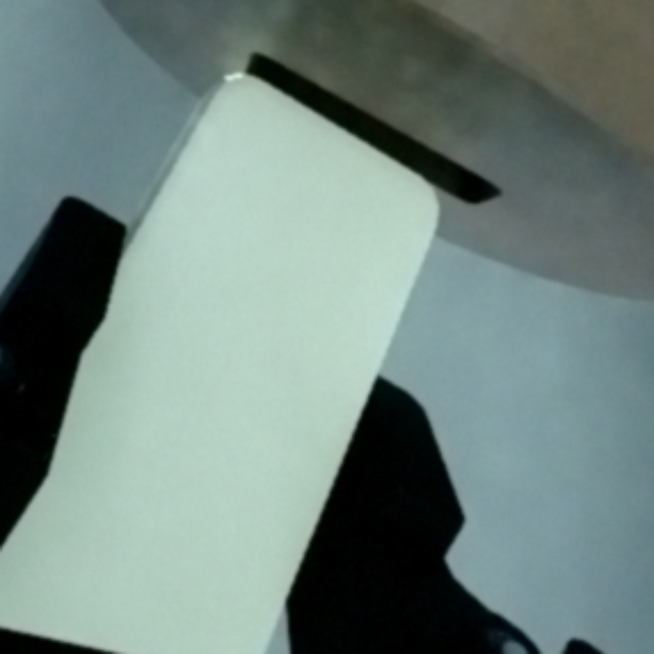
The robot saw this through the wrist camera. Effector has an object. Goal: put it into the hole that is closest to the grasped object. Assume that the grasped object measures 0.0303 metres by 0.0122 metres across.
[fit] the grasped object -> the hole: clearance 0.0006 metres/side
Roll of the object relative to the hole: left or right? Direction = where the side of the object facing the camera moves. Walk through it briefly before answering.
Across its leading end, its midline runs from (229, 69) to (429, 190)
Matched to the hole, that would run from (227, 73) to (434, 189)
So it's rolled about 8° right
Answer: Right
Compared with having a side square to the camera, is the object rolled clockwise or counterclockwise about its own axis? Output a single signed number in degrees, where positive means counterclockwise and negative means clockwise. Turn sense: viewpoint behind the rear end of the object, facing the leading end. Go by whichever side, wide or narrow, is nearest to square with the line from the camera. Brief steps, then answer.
Across its leading end, its midline runs from (229, 69) to (429, 190)
Square to the camera, that would run from (227, 74) to (436, 188)
So it's rolled about 12° clockwise
Answer: -12
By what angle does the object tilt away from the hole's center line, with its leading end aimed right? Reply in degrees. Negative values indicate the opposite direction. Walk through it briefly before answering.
Leading end at (329, 130)
30 mm back along its center line: (201, 392)
If it were straight, that would be at (199, 392)
The difference has a component of 1.1 px right
At about 9.77 px/mm, that's 1.1 / 9.77 = 0.1 mm
Its rear end leans asin(0.1 / 30) = 0° that way
Answer: 0
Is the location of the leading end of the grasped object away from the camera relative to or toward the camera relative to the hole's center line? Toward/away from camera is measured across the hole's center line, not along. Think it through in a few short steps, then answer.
Leading end at (329, 130), hole at (366, 130)
Gap along the axis ≈ 0.8 mm
Pushed straight in, it lands at (332, 124)
Its miss has a component of 10.5 px away from the camera
Scale that way ≈ 2.13 px/mm
Offset = 10.5 / 2.13 = 4.9 mm
Answer: Away
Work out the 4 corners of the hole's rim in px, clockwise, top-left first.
(251, 48), (509, 192), (471, 206), (243, 76)
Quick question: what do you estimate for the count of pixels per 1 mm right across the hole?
8.8
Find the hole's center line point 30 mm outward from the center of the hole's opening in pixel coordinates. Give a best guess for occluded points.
(236, 405)
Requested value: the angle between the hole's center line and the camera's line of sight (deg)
76 degrees
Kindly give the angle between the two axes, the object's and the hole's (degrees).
1 degree
